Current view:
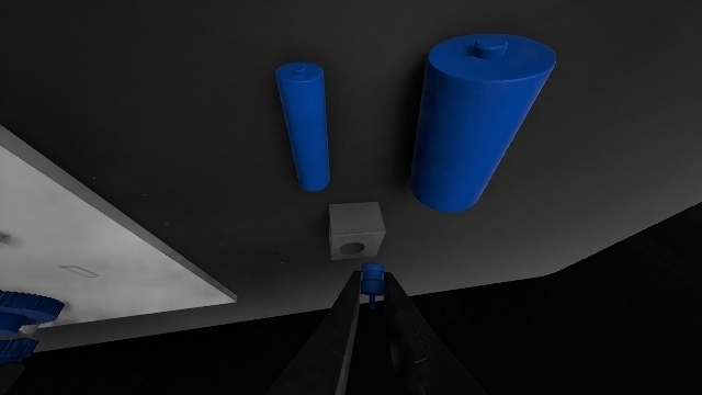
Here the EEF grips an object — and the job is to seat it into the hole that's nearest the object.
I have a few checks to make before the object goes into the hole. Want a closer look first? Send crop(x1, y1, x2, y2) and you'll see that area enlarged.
crop(330, 190, 440, 300)
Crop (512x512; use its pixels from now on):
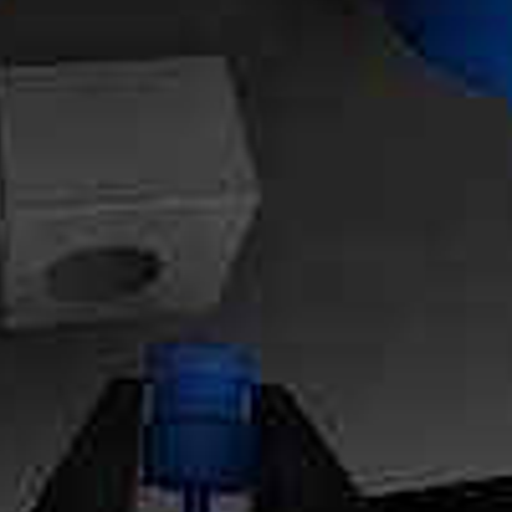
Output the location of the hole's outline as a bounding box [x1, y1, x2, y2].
[40, 246, 161, 302]
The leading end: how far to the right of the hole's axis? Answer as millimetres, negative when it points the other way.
11
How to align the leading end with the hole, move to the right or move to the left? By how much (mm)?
Left, 11 mm
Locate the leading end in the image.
(198, 355)
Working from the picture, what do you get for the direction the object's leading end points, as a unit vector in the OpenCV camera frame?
[0.07, -0.86, 0.51]
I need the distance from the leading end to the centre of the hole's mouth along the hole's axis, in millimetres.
14 mm
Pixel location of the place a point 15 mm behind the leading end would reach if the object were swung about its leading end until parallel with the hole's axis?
(223, 482)
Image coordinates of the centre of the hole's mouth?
(101, 275)
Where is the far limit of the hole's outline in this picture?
(107, 300)
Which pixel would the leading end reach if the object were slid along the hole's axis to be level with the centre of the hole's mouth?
(176, 249)
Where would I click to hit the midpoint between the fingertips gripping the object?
(204, 397)
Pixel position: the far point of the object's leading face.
(199, 368)
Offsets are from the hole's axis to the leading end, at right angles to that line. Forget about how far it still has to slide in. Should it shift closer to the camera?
No
